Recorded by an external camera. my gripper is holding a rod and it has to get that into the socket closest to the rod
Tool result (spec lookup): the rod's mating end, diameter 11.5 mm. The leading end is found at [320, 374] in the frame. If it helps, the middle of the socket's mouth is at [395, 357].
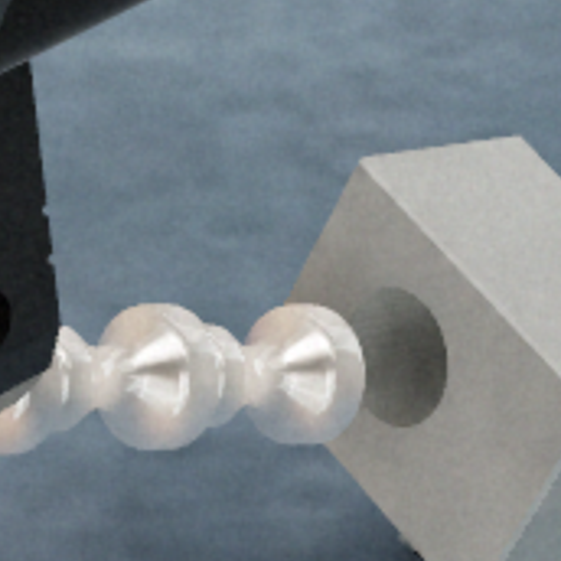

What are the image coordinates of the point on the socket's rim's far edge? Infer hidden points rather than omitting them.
[347, 366]
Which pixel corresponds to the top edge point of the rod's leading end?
[313, 305]
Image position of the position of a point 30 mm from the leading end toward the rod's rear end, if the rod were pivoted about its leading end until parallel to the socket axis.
[43, 429]
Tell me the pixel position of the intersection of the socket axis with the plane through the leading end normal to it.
[291, 377]
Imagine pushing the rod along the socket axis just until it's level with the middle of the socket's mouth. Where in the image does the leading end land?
[425, 353]
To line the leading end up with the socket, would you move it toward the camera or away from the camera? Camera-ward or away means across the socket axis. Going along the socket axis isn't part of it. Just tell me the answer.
away
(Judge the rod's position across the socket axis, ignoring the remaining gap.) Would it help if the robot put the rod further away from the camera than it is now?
Yes
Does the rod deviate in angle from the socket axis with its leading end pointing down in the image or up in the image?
down
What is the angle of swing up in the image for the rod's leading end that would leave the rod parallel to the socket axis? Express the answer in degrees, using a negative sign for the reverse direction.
7
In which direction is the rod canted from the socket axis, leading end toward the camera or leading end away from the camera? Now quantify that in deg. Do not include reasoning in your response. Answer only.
away, 2°
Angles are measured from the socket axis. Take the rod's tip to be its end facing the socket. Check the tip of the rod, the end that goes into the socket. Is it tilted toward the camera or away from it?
Away from it
